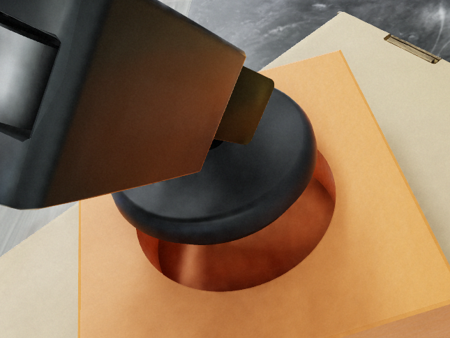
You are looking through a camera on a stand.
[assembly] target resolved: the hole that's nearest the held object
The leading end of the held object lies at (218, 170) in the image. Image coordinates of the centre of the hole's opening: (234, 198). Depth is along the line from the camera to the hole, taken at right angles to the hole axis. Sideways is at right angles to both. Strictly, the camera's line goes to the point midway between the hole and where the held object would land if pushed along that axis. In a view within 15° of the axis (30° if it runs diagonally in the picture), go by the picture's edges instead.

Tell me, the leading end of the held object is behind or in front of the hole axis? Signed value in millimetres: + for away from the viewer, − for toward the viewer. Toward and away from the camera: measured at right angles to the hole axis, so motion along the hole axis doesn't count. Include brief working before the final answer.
Leading end at (218, 170), hole at (234, 198)
Gap along the axis ≈ 6.9 mm
Pushed straight in, it lands at (223, 181)
Its miss has a component of 19.7 px away from the viewer
Scale that way ≈ 2.02 px/mm
Offset = 19.7 / 2.02 = 9.8 mm
Final answer: 9.8
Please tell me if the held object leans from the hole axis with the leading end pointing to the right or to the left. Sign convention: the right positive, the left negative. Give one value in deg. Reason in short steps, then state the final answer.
Leading end at (218, 170)
10 mm back along its center line: (212, 152)
If it were straight, that would be at (211, 153)
The difference has a component of 1.1 px to the right
At about 2.79 px/mm, that's 1.1 / 2.79 = 0.4 mm
Its top leans asin(0.4 / 10) = 2° that way, so its leading end points to the left
Final answer: -2
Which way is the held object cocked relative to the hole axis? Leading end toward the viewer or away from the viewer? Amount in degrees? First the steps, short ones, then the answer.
Leading end at (218, 170)
10 mm back along its center line: (212, 152)
If it were straight, that would be at (211, 153)
The difference has a component of 1.0 px away from the viewer
At about 2.02 px/mm, that's 1.0 / 2.02 = 0.5 mm
Its top leans asin(0.5 / 10) = 3° that way, so its leading end points toward the viewer
Final answer: 3° toward
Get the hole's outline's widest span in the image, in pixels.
205
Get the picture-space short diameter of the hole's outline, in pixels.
161
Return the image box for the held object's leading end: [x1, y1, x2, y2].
[130, 111, 307, 244]
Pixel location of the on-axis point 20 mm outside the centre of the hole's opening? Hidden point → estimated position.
(221, 164)
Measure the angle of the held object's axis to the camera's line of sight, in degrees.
45
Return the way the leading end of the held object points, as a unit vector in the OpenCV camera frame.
[0.09, 0.61, 0.78]
